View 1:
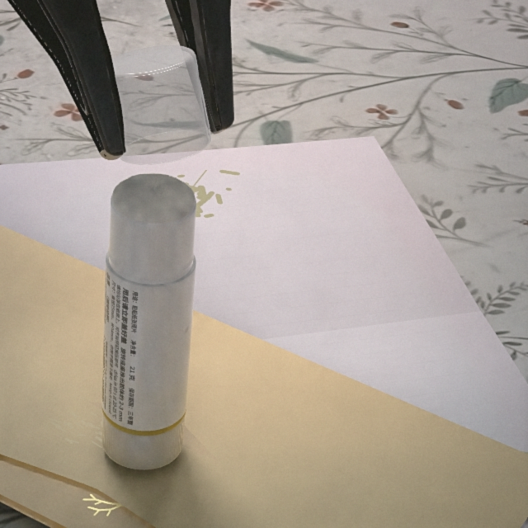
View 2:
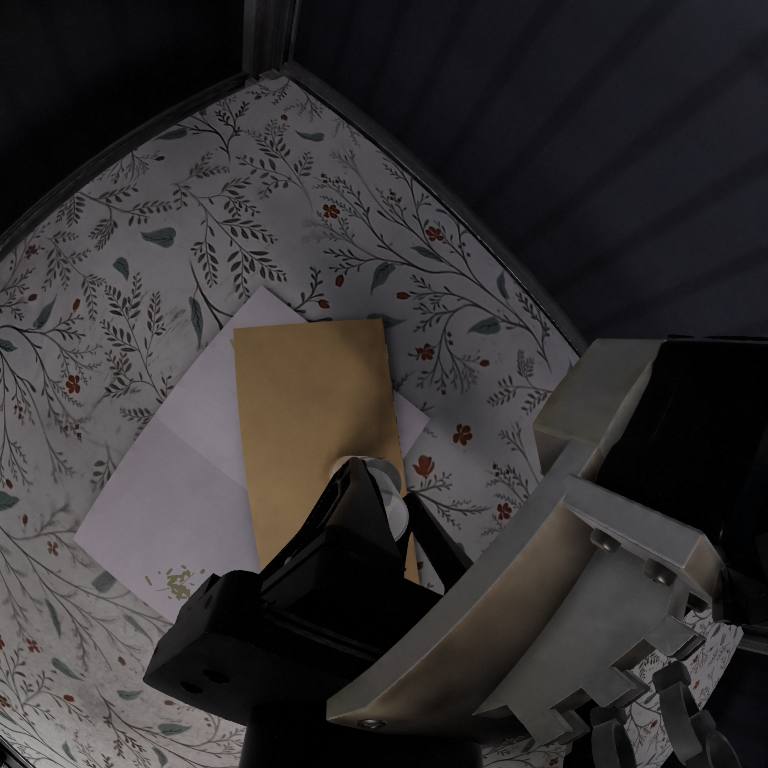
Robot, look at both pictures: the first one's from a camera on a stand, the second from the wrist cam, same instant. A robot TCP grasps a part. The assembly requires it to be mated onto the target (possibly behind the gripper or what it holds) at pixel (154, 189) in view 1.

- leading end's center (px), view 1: (164, 147)
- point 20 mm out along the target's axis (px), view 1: (157, 126)
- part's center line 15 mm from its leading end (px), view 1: (155, 95)
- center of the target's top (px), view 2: (379, 484)
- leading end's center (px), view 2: (365, 495)
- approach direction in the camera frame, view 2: [-0.26, 0.17, 0.95]
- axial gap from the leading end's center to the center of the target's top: 7.9 mm
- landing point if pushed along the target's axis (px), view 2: (361, 493)
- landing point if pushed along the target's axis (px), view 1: (163, 171)
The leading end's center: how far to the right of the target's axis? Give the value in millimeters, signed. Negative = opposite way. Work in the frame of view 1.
2.4
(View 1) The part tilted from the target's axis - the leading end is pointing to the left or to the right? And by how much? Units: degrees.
right, 13°
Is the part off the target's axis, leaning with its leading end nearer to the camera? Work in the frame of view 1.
yes
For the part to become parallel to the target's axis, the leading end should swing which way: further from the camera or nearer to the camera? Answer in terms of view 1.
further
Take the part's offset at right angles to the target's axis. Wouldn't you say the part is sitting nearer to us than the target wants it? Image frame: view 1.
No
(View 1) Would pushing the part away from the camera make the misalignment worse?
Yes
